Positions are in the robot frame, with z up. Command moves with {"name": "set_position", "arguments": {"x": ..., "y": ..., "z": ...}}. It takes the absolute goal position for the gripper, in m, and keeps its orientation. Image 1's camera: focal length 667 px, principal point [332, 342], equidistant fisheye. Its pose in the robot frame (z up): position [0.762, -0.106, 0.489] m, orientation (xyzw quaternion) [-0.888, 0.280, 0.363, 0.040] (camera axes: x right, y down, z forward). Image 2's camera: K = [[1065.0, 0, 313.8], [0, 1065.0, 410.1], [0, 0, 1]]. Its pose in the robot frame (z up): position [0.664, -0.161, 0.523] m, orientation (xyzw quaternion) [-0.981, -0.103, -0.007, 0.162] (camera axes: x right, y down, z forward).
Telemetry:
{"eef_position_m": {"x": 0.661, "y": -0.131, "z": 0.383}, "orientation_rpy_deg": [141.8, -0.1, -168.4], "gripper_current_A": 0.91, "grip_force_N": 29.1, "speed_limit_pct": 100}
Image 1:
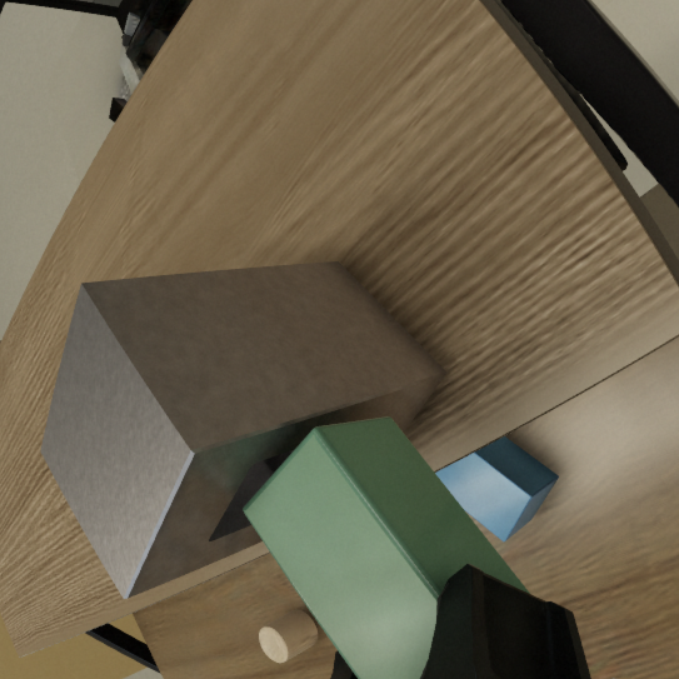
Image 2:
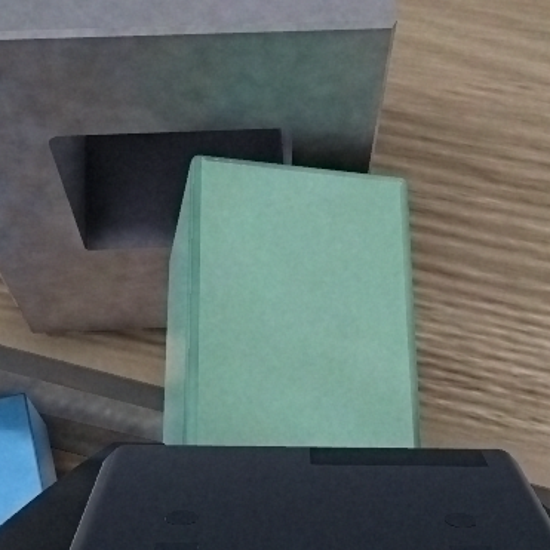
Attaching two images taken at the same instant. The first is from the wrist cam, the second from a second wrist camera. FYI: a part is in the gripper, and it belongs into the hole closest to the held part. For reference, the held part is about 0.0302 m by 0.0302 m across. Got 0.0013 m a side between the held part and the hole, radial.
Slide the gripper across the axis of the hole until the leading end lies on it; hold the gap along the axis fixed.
{"name": "set_position", "arguments": {"x": 0.647, "y": -0.135, "z": 0.384}}
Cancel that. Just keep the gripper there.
{"name": "set_position", "arguments": {"x": 0.661, "y": -0.131, "z": 0.383}}
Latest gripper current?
0.91 A
